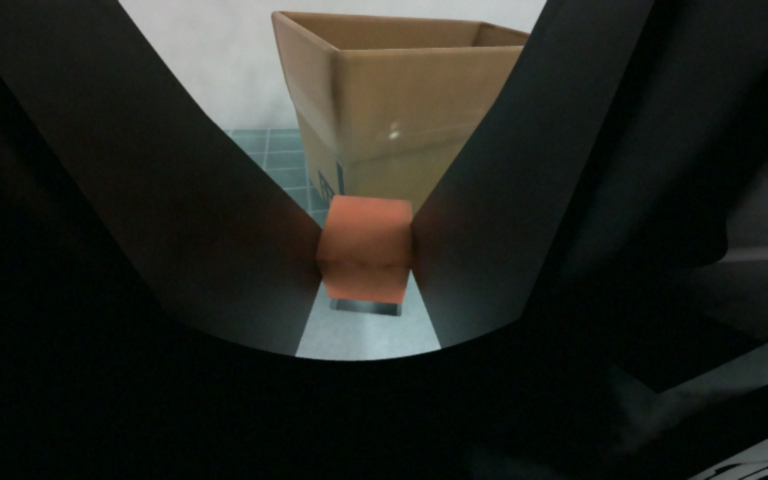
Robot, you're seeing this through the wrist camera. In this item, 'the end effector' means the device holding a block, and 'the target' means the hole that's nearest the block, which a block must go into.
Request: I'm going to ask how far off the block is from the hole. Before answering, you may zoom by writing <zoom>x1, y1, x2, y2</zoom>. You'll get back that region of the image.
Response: <zoom>300, 180, 470, 350</zoom>
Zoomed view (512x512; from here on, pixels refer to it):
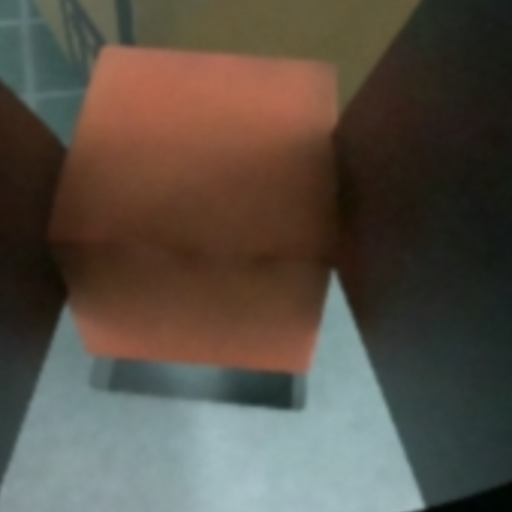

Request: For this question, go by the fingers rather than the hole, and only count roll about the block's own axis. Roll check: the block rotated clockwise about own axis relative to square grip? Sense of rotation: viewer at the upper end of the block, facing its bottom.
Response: Yes

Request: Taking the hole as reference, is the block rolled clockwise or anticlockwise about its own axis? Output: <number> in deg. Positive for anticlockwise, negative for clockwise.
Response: 0

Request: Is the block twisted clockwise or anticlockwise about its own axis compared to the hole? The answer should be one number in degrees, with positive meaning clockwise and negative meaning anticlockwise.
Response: 0

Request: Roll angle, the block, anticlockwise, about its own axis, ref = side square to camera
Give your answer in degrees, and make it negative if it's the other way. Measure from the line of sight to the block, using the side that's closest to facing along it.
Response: -9

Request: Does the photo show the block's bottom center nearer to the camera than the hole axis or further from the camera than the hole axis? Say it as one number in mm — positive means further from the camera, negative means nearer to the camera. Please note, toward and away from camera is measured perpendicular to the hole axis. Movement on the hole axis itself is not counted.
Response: -0.2

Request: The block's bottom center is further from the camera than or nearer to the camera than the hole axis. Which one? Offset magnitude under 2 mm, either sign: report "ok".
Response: ok

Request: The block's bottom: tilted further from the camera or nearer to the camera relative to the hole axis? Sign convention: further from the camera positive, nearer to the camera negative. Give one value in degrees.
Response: 3

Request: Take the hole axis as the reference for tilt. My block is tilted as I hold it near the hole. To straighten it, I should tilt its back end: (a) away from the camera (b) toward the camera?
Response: a

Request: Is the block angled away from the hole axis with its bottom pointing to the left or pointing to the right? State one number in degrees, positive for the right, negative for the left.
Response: 3

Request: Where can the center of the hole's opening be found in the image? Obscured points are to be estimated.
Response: (209, 305)

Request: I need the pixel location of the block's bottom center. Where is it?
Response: (209, 269)

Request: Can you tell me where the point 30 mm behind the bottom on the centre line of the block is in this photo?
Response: (204, 160)

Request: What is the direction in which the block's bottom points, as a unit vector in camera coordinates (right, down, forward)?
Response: [-0.03, 0.60, 0.80]

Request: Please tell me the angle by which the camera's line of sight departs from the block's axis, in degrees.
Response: 30°

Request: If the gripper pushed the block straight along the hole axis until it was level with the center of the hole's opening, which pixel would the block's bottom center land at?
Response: (207, 305)

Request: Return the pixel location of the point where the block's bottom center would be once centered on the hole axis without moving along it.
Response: (211, 268)

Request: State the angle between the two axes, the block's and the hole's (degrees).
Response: 5°
